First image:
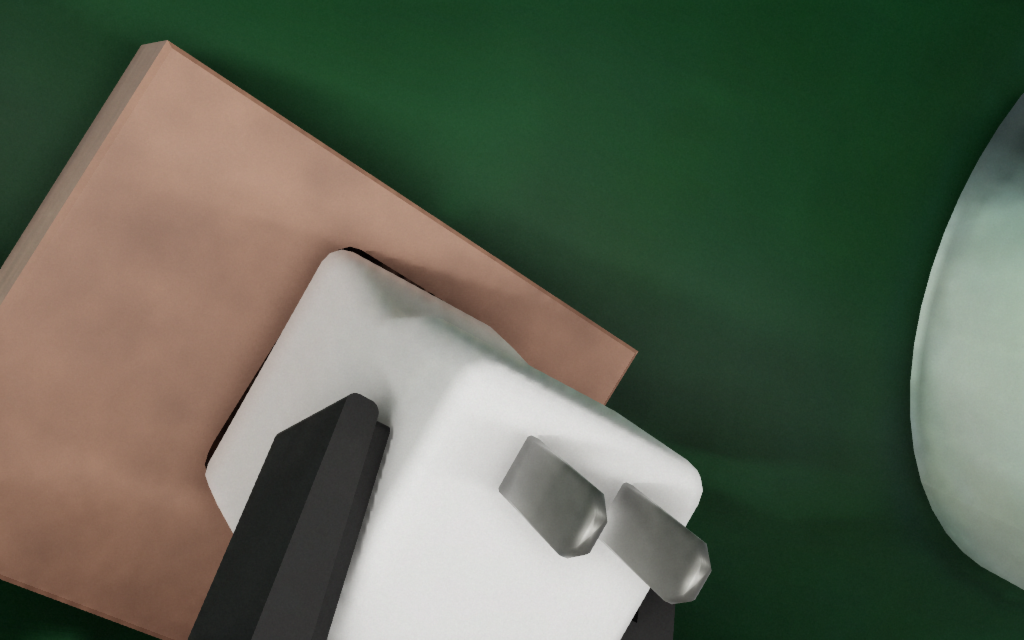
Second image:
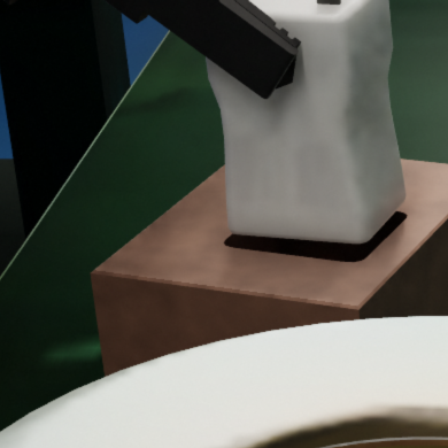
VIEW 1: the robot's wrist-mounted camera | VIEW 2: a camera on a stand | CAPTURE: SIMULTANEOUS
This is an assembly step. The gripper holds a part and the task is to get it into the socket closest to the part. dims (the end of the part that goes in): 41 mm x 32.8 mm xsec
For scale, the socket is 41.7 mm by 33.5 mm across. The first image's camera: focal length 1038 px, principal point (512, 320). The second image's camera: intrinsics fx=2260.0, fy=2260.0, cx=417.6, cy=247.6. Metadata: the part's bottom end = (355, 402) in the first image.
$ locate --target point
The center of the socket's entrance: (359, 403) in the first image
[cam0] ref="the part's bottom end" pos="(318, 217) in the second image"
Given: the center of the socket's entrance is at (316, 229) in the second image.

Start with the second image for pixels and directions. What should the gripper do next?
Turn the part 3° clockwise, as seen from its back end. Move the part 1.0 mm to the left and 1.4 mm toward the viewer. Then push it straight in.
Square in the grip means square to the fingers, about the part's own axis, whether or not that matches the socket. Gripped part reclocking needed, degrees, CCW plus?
-2°
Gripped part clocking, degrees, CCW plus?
+2°
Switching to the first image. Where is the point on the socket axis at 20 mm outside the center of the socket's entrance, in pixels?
(395, 445)
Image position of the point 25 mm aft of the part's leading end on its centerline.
(400, 460)
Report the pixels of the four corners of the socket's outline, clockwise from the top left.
(341, 237), (508, 340), (375, 555), (194, 472)
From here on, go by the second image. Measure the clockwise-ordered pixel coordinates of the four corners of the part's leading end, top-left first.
(225, 236), (274, 189), (410, 199), (366, 247)
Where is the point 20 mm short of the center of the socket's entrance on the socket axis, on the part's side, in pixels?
(309, 160)
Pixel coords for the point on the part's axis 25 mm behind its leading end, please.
(309, 131)
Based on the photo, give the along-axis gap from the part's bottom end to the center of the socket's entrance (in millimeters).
2.7
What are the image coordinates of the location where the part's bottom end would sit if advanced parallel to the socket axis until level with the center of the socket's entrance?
(319, 226)
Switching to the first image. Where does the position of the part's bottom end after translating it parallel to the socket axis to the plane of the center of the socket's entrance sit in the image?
(350, 397)
